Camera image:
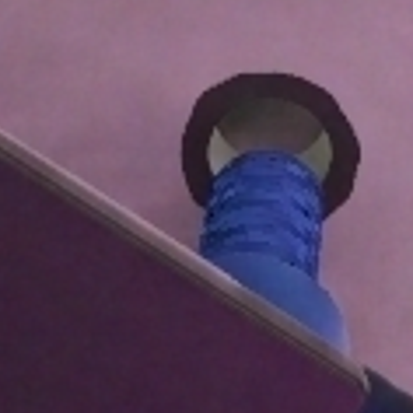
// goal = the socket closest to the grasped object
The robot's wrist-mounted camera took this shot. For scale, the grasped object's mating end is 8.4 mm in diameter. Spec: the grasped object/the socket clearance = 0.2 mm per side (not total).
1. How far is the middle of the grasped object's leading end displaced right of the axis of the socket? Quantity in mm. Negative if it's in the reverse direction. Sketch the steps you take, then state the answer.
Leading end at (265, 201), socket at (269, 156)
Gap along the axis ≈ 1.1 mm
Pushed straight in, it lands at (266, 195)
Its miss has a component of 2.7 px left
Scale that way ≈ 13.99 px/mm
Offset = 2.7 / 13.99 = 0.2 mm
So: -0.2
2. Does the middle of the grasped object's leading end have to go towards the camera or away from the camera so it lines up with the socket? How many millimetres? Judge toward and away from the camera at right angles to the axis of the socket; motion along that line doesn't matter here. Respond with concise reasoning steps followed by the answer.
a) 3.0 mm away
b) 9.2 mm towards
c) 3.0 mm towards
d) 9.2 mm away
Leading end at (265, 201), socket at (269, 156)
Gap along the axis ≈ 1.1 mm
Pushed straight in, it lands at (266, 195)
Its miss has a component of 39.2 px away from the camera
Scale that way ≈ 12.97 px/mm
Offset = 39.2 / 12.97 = 3.0 mm
So: c
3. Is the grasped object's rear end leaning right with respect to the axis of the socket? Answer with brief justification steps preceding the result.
Leading end at (265, 201)
10 mm back along its center line: (259, 268)
If it were straight, that would be at (264, 259)
The difference has a component of 5.0 px left
At about 14.81 px/mm, that's 5.0 / 14.81 = 0.3 mm
Its rear end leans asin(0.3 / 10) = 2° that way, so its leading end points right
So: No
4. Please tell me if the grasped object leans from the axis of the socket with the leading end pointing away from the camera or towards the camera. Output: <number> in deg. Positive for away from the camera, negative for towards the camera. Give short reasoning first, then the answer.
If it were straight, the grasped object would be seen about 23° from end-on
It's seen about 27° from end-on
Its rear end leans 27 - 23 = 4° away from the camera, so its leading end points towards the camera
So: -4
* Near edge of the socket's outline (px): (271, 97)
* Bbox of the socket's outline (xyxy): [208, 98, 331, 212]
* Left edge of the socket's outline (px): (207, 154)
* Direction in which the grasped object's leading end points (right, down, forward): [0.07, -0.51, 0.86]
